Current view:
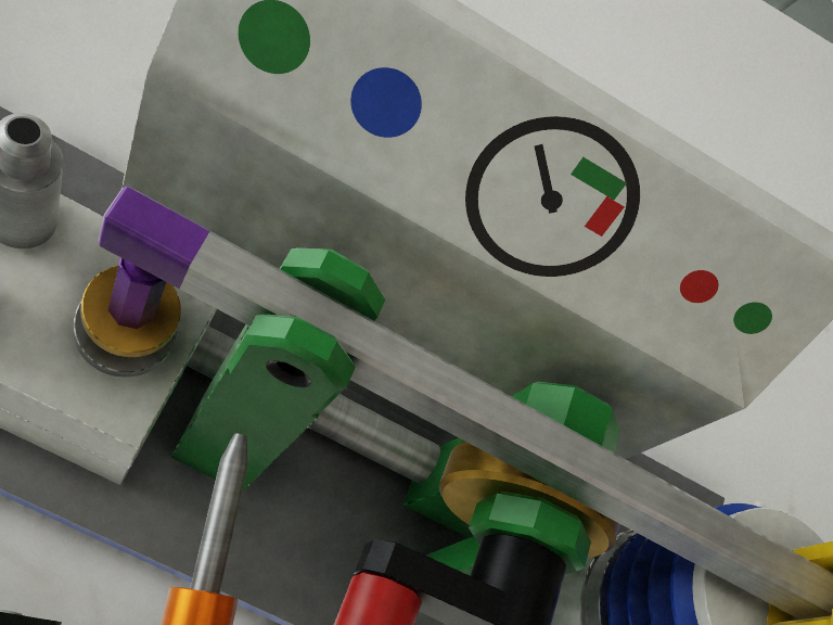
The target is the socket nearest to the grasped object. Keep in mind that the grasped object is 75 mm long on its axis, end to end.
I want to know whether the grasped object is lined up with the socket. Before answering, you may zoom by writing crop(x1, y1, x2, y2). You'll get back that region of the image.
crop(110, 320, 380, 590)
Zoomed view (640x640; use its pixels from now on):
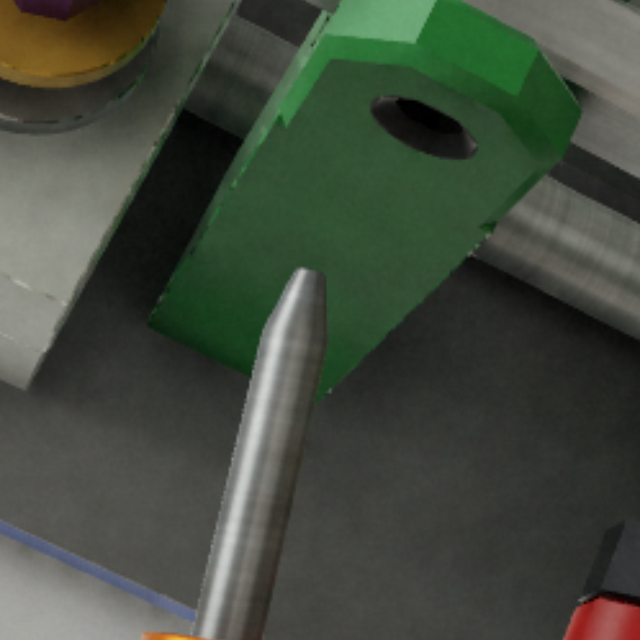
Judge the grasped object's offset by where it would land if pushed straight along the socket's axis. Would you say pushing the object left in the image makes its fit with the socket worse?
Yes
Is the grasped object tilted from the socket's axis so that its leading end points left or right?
left
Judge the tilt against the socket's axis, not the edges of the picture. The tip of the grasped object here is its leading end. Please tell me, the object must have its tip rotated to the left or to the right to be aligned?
To the right.
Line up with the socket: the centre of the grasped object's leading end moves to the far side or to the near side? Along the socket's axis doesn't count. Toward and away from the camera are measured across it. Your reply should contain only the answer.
near side
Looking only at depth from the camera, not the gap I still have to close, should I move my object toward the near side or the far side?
Toward the near side.
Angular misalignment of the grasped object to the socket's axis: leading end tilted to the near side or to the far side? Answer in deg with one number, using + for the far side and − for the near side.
-6
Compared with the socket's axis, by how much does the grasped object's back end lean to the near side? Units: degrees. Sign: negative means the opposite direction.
-6
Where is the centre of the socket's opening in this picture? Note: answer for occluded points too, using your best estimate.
(423, 128)
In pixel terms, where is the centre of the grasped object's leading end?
(310, 273)
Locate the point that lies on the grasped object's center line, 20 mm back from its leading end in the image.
(259, 493)
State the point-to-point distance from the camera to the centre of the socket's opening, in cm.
20.2 cm
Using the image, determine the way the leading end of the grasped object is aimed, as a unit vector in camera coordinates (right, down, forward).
[0.15, -0.92, 0.37]
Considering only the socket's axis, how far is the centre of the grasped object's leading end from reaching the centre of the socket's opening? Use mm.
13.9 mm
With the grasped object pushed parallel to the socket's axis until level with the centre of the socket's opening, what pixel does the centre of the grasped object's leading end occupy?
(374, 146)
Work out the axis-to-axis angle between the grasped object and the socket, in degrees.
15°
